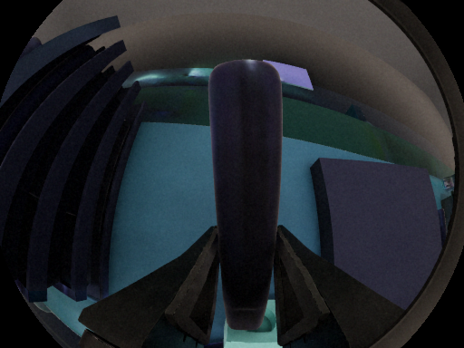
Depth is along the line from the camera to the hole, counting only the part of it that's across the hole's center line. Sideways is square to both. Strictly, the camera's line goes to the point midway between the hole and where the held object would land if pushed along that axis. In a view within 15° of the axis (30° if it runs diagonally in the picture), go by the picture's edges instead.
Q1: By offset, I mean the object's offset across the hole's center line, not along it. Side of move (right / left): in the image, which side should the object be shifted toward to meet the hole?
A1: Right
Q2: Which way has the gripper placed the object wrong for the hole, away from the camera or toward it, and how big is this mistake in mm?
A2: Toward the camera, 10.3 mm.
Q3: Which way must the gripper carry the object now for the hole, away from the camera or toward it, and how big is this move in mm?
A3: Away from the camera, 10.3 mm.
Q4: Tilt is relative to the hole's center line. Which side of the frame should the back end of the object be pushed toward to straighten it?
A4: Right
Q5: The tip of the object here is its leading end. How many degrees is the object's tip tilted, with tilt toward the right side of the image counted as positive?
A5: 7°
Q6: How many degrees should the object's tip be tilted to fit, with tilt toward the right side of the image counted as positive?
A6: -7°
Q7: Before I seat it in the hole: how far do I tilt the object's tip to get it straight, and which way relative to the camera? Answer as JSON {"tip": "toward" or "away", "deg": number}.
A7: {"tip": "toward", "deg": 9}
